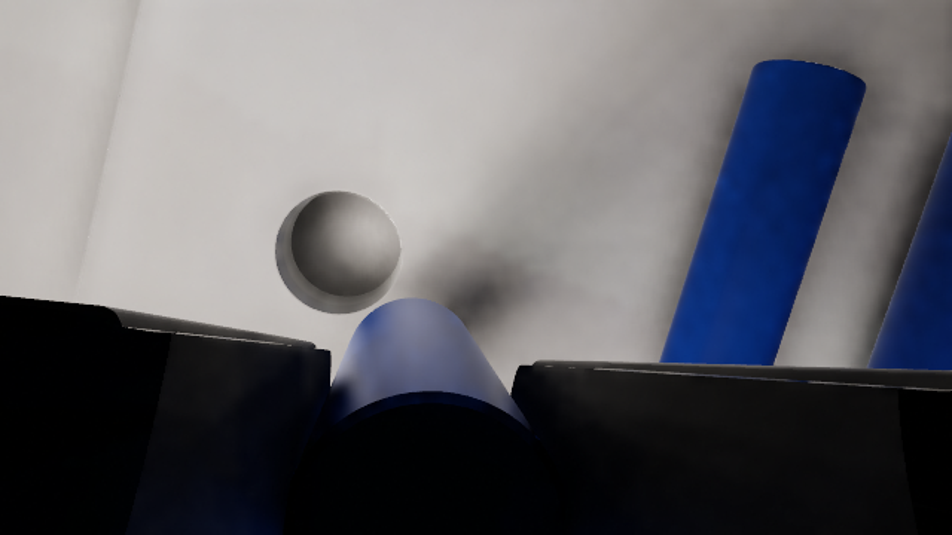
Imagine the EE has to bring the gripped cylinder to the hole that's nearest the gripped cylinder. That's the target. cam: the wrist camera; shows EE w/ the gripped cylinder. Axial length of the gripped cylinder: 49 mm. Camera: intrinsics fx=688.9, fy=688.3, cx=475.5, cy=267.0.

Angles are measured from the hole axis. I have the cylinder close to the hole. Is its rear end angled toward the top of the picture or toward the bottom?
Top
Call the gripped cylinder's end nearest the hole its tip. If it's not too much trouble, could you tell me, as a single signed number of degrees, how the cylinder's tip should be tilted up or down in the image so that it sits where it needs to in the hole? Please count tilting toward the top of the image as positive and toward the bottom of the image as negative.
+5°
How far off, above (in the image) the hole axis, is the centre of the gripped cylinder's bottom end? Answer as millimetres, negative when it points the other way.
-12
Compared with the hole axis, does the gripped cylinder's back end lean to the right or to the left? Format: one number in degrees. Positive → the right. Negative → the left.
0
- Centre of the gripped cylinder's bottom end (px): [411, 360]
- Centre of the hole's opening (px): [339, 253]
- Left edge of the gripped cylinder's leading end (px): [346, 362]
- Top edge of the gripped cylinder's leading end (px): [410, 297]
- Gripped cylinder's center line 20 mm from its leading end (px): [415, 401]
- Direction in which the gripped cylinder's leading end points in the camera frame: [-0.11, -0.06, 0.99]
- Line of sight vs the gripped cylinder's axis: 11°
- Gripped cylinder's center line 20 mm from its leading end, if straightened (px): [414, 418]
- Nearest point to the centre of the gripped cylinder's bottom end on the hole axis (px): [330, 264]
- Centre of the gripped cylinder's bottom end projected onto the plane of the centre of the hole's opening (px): [410, 338]
